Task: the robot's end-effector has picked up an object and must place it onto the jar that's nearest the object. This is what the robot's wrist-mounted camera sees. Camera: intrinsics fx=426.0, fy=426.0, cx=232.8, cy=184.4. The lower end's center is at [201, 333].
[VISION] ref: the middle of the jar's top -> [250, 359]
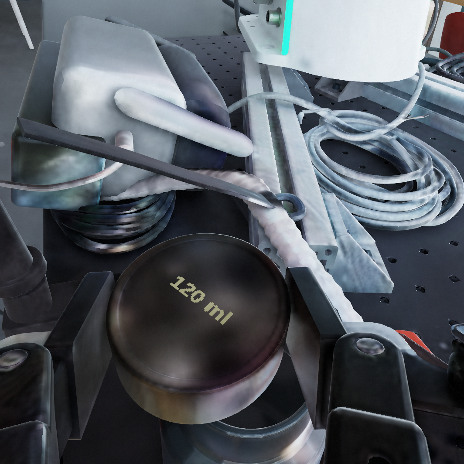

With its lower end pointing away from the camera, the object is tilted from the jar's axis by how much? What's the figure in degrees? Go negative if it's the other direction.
6
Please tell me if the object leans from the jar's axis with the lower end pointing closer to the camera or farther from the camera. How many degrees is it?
6° farther
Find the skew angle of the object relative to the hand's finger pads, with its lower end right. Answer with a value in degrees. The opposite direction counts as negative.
-1
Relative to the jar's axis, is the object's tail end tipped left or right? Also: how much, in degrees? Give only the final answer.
0°
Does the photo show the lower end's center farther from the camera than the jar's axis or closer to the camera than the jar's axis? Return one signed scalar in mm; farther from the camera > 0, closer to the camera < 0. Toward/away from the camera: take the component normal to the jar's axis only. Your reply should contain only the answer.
-4.6
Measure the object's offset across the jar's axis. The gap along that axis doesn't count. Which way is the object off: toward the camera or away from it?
Toward the camera, 4.6 mm.
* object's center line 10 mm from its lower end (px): [200, 313]
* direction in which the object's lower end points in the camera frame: [-0.04, 0.78, 0.63]
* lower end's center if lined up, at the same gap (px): [254, 324]
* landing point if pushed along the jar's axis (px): [200, 369]
